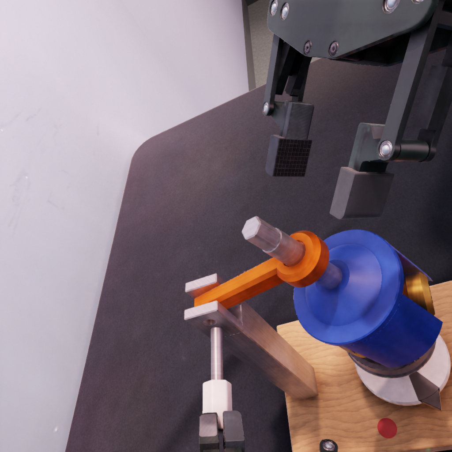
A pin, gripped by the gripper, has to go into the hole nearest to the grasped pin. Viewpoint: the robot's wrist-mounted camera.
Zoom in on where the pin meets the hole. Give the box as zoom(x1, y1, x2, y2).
zoom(170, 300, 270, 400)
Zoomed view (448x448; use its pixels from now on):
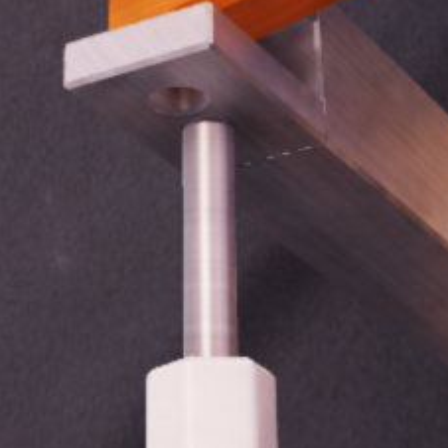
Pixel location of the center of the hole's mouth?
(178,100)
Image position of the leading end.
(208,123)
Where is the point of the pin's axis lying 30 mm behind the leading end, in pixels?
(211,389)
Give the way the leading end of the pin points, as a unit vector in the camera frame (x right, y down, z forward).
[-0.03, -0.82, 0.58]
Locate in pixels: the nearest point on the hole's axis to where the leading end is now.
(178,109)
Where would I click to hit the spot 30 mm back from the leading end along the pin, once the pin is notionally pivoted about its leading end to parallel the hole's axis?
(211,382)
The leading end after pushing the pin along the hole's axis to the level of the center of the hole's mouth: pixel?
(208,115)
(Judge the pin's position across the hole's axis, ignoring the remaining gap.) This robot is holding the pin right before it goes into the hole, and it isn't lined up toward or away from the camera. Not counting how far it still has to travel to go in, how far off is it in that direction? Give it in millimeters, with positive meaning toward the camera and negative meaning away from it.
-4 mm
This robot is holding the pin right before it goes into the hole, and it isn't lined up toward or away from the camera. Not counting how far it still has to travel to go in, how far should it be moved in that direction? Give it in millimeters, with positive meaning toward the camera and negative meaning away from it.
+4 mm
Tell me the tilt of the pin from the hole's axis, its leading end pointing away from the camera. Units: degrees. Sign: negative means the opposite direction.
-4
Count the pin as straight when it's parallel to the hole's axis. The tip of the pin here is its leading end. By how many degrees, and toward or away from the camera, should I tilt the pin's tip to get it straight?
4 degrees, away from the camera.
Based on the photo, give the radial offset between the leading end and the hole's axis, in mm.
5 mm
